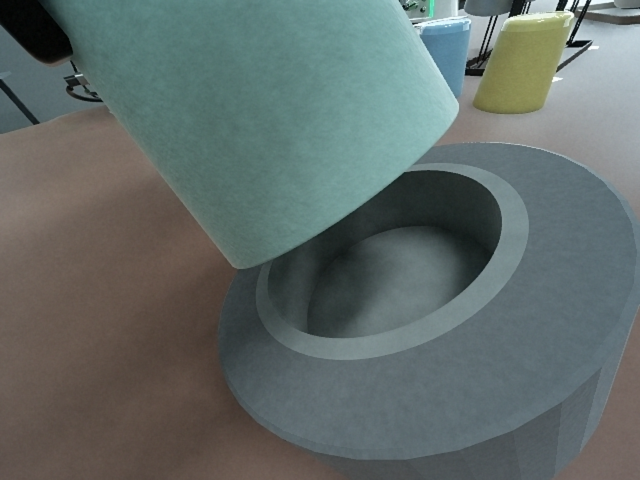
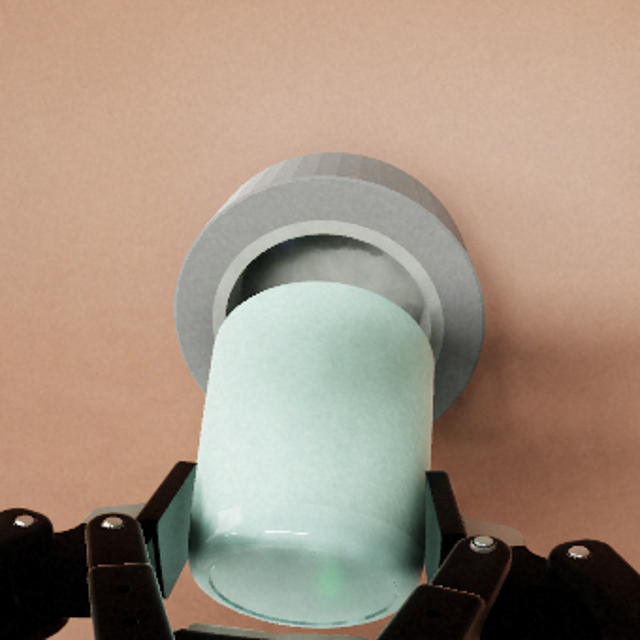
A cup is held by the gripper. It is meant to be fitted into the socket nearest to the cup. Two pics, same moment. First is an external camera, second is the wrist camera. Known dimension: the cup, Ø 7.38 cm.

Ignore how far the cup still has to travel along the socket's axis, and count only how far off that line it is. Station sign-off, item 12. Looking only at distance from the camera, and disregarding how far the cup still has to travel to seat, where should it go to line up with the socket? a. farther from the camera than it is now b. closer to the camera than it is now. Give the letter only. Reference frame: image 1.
b
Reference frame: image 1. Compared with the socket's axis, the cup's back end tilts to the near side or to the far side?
Far side
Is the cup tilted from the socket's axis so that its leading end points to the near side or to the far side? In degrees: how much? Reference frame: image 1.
11° to the near side
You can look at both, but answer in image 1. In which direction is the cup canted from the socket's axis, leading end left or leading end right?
Right
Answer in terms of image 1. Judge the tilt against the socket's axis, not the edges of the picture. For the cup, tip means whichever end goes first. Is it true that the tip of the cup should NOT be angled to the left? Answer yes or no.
no
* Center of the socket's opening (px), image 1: [362, 233]
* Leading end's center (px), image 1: [329, 184]
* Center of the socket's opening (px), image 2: [326, 332]
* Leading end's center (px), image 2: [322, 369]
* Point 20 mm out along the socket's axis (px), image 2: [321, 360]
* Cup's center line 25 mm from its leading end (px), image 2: [317, 426]
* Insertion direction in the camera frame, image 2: [0.03, -0.30, 0.95]
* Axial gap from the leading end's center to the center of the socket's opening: 19.3 mm
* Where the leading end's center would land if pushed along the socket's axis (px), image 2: [327, 342]
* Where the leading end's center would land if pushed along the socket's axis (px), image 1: [354, 231]
